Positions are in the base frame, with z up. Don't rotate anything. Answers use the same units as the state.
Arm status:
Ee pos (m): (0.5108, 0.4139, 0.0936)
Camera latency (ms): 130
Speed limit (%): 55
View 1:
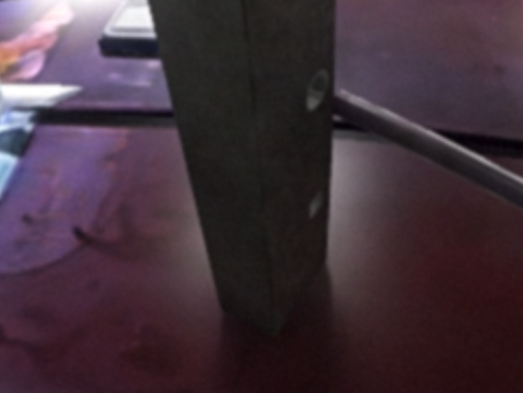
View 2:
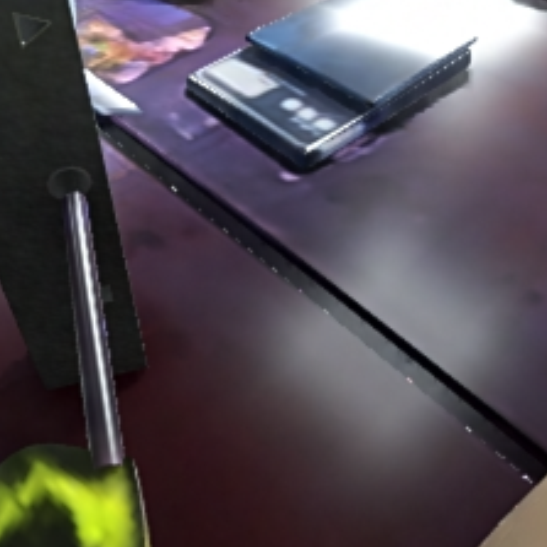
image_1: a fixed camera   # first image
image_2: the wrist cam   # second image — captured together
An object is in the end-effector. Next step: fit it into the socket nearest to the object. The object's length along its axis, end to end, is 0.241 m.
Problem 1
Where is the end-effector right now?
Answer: (0.5108, 0.4139, 0.0936)
